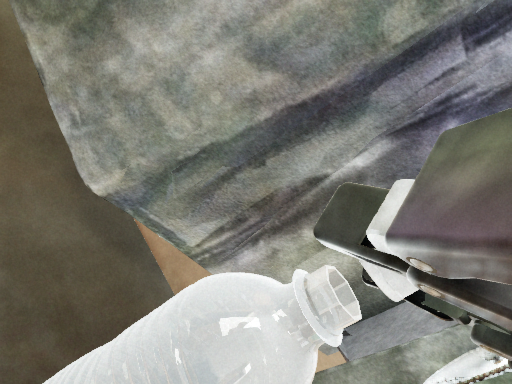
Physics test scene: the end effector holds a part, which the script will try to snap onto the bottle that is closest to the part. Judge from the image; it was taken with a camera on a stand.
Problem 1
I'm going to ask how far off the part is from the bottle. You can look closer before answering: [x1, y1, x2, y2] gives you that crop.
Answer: [230, 180, 420, 370]
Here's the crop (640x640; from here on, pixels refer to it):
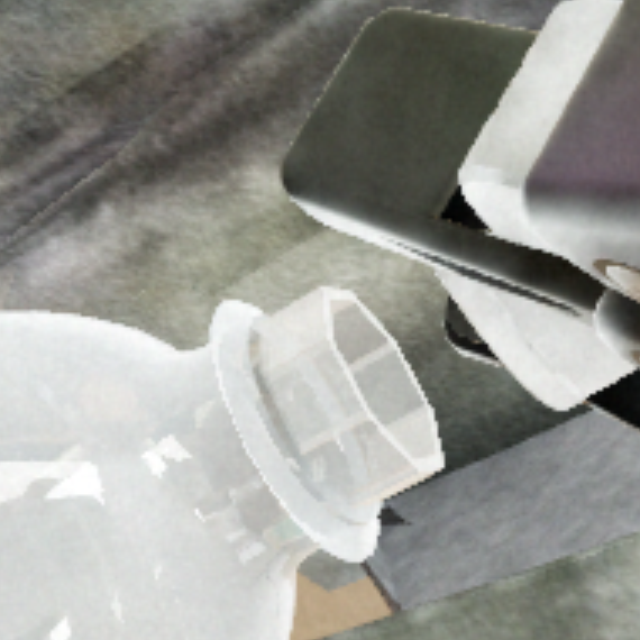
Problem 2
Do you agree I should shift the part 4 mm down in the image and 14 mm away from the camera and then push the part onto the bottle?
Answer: No. Tilt the part's tail end 3 degrees down in the image, pivoting on its leading end. Then make that move, and push it straight on.
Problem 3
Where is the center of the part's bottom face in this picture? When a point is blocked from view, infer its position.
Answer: [474, 278]
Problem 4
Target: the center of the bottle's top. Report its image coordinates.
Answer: [382, 375]
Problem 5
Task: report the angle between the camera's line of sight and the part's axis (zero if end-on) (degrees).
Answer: 80 degrees
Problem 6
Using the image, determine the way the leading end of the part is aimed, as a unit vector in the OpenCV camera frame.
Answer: [-0.75, 0.59, 0.30]
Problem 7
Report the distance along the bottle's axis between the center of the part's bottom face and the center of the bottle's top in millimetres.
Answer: 17 mm
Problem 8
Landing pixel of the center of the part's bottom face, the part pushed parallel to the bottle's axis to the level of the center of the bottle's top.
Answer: [327, 362]
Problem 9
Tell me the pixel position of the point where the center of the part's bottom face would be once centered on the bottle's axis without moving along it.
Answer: [520, 299]
